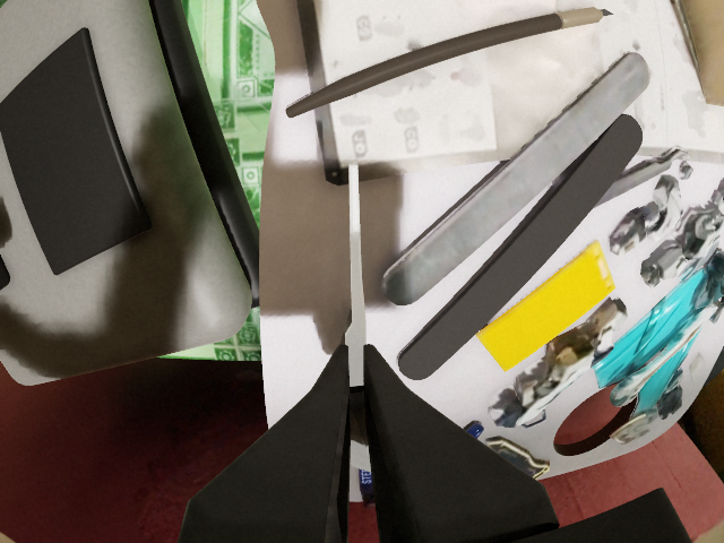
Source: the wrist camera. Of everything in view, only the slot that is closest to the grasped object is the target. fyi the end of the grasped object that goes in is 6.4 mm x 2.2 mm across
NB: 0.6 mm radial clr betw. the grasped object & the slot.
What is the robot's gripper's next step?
Swing the grasped object's tail end 10° left and 5° away from the camera, pivoting on its leading end. Turn it 6° clockwise, as seen from its tail end. Shift the grasped object 2 mm left and 1 mm away from the camera. Then slide it straight in.

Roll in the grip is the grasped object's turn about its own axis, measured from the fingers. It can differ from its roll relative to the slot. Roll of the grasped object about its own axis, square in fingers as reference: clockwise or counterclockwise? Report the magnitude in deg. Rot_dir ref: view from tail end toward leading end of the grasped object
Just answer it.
Counterclockwise, 5°

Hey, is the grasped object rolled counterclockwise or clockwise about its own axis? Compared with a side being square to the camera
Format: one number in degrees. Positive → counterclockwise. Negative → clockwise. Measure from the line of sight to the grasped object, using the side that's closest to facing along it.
+6
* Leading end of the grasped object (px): [356, 385]
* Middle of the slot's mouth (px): [352, 390]
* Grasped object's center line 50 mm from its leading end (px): [351, 245]
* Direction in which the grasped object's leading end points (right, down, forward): [0.02, 0.89, 0.45]
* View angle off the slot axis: 49°
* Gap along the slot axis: 3 mm
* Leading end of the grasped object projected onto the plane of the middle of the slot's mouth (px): [358, 390]
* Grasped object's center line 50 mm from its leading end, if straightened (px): [315, 246]
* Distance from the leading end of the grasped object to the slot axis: 2 mm
